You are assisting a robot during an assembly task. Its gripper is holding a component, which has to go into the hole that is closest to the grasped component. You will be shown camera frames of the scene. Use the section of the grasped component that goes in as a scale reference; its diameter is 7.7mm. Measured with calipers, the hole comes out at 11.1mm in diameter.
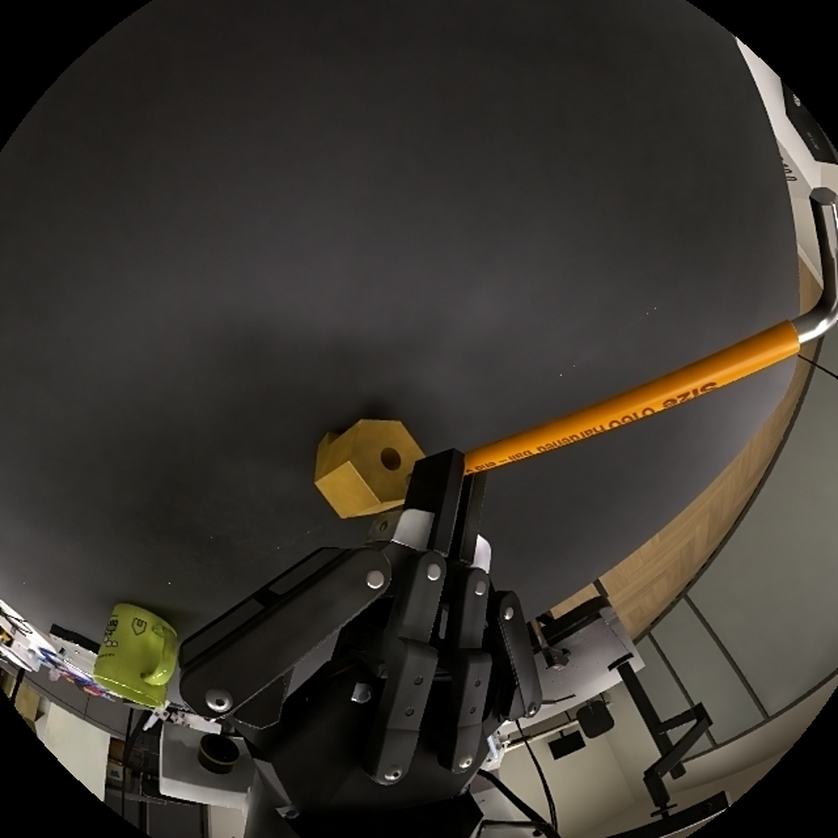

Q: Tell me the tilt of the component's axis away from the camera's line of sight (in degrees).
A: 38°
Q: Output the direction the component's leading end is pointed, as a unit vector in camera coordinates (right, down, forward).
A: [-0.62, 0.32, 0.72]
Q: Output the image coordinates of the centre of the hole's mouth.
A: [391, 458]
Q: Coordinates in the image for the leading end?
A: [409, 481]
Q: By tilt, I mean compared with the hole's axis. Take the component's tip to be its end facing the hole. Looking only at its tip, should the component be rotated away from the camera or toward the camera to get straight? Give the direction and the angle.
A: Toward the camera, 4°
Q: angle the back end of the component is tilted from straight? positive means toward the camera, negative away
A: +4°
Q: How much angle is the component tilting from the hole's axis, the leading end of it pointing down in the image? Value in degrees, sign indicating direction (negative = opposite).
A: -4
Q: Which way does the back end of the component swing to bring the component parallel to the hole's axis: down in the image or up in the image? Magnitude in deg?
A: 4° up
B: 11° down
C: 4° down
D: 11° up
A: A
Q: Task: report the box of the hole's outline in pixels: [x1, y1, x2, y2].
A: [380, 447, 401, 470]
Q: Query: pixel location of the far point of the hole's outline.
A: [399, 455]
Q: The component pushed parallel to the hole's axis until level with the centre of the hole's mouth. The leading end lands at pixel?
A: [399, 485]
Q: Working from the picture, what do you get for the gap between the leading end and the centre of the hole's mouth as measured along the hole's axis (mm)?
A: 7 mm
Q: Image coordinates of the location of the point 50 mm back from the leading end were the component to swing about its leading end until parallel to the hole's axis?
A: [502, 437]
